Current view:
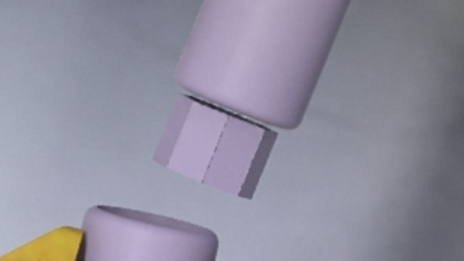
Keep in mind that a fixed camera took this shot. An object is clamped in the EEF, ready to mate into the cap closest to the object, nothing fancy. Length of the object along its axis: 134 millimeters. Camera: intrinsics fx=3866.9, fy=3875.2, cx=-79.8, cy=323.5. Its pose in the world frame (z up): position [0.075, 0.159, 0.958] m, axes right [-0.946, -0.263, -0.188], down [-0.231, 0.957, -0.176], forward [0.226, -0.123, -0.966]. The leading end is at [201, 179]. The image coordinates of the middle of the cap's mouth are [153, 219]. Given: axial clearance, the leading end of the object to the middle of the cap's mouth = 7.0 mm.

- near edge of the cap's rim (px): [152, 223]
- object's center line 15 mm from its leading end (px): [237, 91]
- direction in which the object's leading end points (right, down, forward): [-0.37, 0.92, 0.12]
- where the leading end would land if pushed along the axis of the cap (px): [191, 222]
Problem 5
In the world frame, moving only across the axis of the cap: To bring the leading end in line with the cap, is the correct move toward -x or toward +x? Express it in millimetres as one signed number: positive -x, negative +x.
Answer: -4.4
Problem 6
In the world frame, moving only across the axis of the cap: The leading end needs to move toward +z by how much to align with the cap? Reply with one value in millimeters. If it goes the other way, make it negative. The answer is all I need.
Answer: 9.6
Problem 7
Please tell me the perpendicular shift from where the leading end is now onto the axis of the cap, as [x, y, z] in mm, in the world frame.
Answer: [4.4, 2.4, 9.6]
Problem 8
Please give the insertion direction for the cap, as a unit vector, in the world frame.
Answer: [0.00, 0.97, -0.25]
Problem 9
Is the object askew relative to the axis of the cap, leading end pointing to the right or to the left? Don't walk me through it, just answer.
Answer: left
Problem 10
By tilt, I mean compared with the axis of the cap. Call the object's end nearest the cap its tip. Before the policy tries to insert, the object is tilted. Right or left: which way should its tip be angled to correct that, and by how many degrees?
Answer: Right, 10 degrees
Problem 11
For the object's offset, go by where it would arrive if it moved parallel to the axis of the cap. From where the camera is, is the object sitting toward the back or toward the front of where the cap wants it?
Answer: back
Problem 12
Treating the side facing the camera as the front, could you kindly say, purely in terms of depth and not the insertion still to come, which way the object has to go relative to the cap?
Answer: Toward the front
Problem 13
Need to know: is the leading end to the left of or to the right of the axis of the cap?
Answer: right
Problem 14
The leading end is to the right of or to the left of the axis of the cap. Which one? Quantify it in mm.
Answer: right, 6.0 mm
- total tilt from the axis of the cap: 10 deg
